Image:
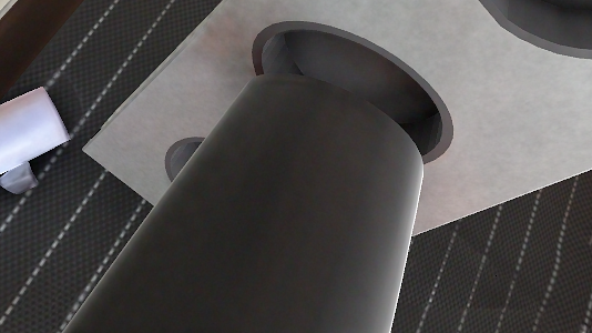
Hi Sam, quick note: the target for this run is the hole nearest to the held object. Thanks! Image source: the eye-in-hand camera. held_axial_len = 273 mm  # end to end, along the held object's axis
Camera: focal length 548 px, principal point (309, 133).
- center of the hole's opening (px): (349, 99)
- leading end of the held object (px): (332, 137)
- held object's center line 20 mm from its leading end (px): (303, 201)
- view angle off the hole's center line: 40°
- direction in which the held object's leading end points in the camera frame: [0.32, -0.63, 0.71]
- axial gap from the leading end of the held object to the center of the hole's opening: 9.5 mm
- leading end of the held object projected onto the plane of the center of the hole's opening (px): (343, 111)
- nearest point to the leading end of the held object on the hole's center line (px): (338, 125)
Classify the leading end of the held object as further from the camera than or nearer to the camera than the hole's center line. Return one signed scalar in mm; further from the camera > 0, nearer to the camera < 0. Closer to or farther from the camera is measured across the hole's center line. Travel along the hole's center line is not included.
4.1
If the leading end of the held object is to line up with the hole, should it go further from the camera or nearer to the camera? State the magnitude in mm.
nearer, 4.1 mm
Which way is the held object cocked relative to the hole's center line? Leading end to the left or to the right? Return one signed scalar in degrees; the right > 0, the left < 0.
1
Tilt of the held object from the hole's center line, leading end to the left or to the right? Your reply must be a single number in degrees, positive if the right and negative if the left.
1
